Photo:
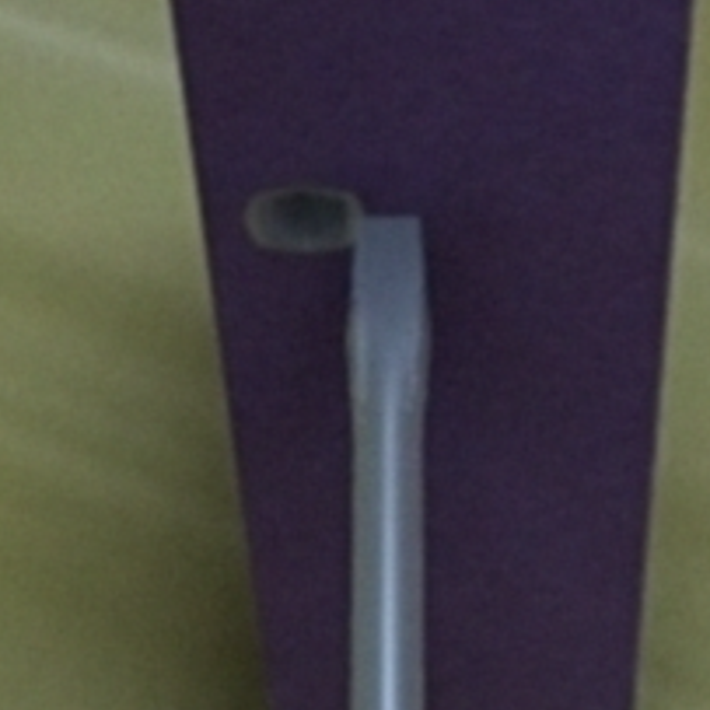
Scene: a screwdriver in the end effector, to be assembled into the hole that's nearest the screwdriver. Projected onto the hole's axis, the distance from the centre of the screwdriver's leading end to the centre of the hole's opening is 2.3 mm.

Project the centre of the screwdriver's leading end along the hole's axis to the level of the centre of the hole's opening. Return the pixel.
(389, 189)
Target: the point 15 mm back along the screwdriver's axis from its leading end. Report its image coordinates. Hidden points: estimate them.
(388, 455)
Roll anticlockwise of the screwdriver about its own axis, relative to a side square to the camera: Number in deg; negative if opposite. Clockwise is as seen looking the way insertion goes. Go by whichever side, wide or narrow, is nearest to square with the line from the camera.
3
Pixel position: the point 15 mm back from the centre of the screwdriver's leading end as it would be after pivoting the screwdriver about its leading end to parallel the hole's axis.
(384, 438)
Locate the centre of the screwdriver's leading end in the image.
(389, 220)
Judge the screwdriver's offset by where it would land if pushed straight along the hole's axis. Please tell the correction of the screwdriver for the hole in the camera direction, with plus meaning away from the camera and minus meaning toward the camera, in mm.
+2.8 mm
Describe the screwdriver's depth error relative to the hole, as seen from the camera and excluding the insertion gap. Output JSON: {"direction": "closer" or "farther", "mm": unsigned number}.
{"direction": "closer", "mm": 2.8}
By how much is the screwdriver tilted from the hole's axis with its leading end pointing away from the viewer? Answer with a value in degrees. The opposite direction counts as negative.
-6
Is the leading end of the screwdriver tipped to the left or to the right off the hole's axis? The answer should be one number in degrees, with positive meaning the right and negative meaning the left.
-1
